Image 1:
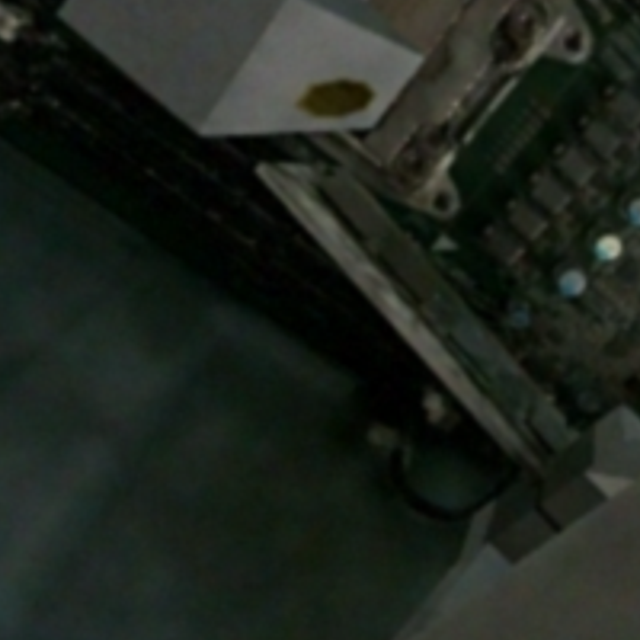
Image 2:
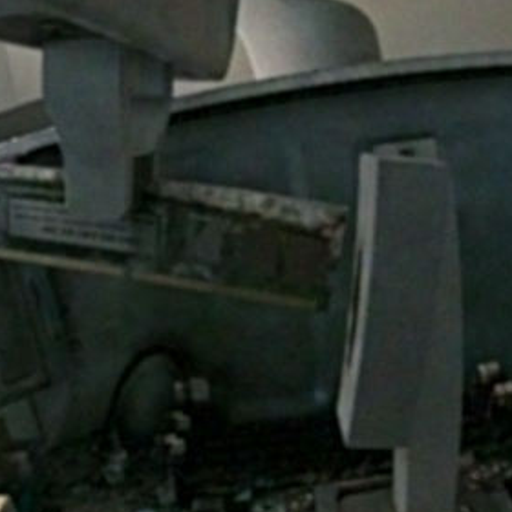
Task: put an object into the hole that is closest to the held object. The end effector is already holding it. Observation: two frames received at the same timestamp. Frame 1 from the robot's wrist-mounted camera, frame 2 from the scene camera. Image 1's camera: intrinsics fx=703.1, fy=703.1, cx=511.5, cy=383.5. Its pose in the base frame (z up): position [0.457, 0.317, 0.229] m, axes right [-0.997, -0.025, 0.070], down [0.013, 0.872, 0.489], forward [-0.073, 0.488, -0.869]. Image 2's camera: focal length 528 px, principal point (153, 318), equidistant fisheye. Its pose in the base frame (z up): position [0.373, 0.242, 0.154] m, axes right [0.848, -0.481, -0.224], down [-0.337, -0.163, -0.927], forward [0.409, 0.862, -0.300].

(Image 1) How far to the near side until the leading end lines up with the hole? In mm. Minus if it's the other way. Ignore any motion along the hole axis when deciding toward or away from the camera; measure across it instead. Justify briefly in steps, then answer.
Image 1: leading end at (307, 168), hole at (342, 99)
Image 2: leading end at (337, 261), hole at (355, 311)
Let g be the gap along the axis, d the offset away from image 1's camera, and s the offset downward in image 1
s ≈ 12.1 mm
In image 1 it looks 2.2 mm out along the axis: 0.97 g + 0.22 d - 0.01 s = 2.2
In image 2 it looks -13.7 mm across the axis (down is positive): 0.84 d - 0.54 s = -13.7
Solving: g = 4.3 mm, d = -8.5 mm
=> -8.5
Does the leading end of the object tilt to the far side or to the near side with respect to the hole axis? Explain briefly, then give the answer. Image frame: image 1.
If it were straight, the object would be seen about 78° from end-on
It's seen about 74° from end-on
Its rear end leans 78 - 74 = 4° to the near side, so its leading end points to the far side
=> far side
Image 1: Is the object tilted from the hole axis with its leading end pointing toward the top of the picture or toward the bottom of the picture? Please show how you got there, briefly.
Leading end at (307, 168)
50 mm back along its center line: (516, 406)
If it were straight, that would be at (543, 372)
The difference has a component of 40.9 px toward the bottom of the picture
At about 5.96 px/mm, that's 40.9 / 5.96 = 6.9 mm
Its rear end leans asin(6.9 / 50) = 8° that way, so its leading end points toward the top of the picture
=> up
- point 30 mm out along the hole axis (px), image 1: (479, 222)
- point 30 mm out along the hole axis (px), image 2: (246, 307)
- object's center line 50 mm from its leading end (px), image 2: (167, 233)
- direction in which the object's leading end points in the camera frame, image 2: [0.95, 0.18, -0.24]
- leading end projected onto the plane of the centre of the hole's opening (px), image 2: (352, 262)
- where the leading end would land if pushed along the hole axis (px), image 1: (284, 149)
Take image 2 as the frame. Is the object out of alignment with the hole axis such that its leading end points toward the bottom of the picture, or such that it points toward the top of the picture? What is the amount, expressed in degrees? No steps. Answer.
down, 8°
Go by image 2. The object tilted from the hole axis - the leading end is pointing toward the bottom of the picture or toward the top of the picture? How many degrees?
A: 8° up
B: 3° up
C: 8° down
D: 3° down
C
